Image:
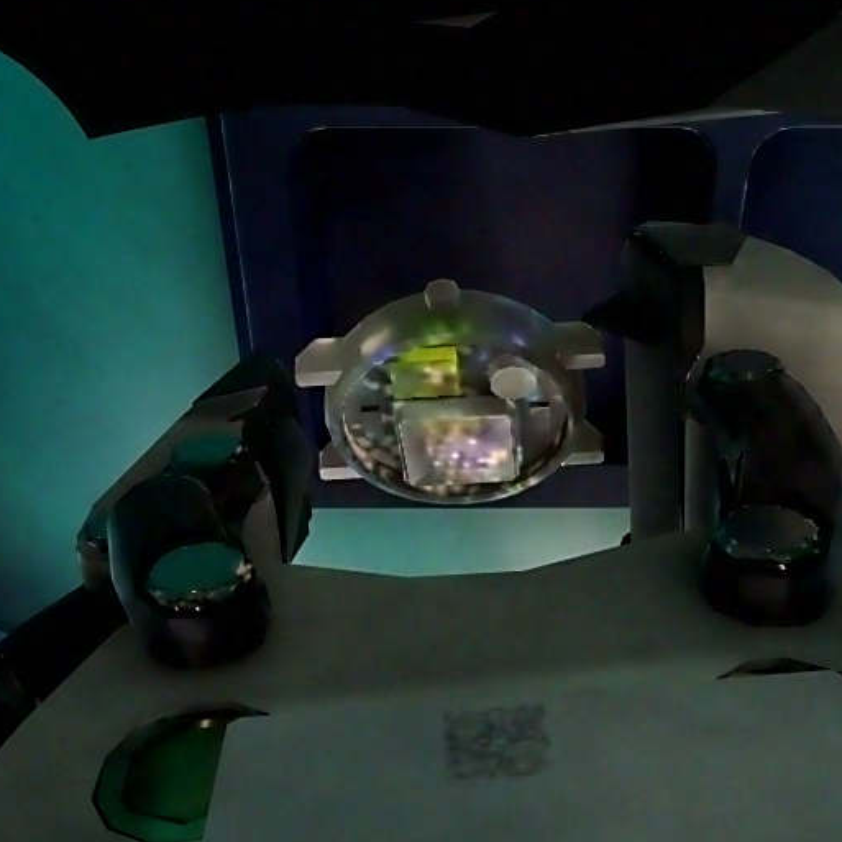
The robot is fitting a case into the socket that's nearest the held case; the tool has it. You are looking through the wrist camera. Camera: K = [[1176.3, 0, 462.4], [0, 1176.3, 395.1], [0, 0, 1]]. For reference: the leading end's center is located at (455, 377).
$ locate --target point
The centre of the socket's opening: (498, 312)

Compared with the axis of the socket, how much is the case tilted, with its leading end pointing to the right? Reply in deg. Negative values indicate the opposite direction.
0
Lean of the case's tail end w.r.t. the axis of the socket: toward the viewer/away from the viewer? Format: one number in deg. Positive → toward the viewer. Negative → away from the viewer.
-8
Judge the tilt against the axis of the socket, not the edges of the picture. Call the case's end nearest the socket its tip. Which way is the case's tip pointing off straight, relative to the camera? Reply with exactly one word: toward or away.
toward
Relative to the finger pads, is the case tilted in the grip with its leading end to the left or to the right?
right
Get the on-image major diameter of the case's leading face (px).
246 px
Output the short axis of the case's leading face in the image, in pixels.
174 px
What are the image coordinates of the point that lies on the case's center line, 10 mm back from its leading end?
(455, 427)
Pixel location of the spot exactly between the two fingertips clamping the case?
(454, 400)
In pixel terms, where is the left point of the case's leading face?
(332, 380)
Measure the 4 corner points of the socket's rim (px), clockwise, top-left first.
(285, 127), (720, 127), (672, 463), (318, 463)
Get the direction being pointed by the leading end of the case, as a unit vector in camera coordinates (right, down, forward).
[-0.01, -0.72, 0.69]
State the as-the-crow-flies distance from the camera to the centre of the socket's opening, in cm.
18.7 cm
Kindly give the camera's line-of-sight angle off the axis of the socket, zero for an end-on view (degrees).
34°
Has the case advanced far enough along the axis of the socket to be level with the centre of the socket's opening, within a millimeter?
no
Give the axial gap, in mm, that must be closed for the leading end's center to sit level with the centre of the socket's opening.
17.1 mm
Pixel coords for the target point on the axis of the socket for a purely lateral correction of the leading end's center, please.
(501, 377)
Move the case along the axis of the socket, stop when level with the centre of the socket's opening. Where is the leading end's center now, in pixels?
(455, 312)
